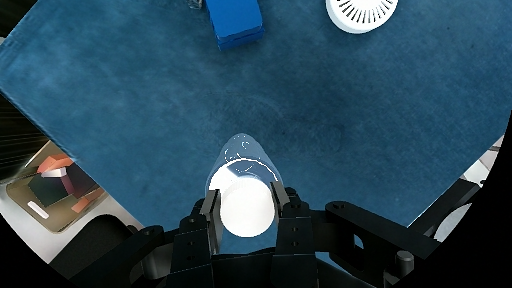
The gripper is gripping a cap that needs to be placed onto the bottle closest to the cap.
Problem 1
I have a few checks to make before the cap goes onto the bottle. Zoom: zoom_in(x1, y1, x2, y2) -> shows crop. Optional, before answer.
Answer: zoom_in(180, 130, 300, 250)
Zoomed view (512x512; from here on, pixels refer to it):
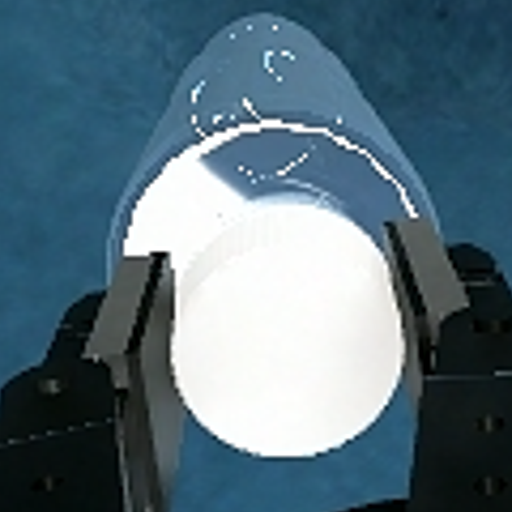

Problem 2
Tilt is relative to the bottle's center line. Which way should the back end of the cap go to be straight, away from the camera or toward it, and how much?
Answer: Toward the camera, 7 degrees.

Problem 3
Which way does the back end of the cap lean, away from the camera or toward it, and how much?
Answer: Away from the camera, 7 degrees.

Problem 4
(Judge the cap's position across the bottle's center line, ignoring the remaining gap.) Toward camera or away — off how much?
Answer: 3.3 mm toward the camera.
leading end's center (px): (285, 307)
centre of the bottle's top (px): (284, 294)
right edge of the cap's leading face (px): (395, 300)
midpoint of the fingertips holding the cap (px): (285, 316)
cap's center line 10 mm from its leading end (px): (287, 339)
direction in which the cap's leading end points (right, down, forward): [-0.06, -0.23, 0.97]
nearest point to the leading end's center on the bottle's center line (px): (286, 329)
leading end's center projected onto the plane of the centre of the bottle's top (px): (283, 274)
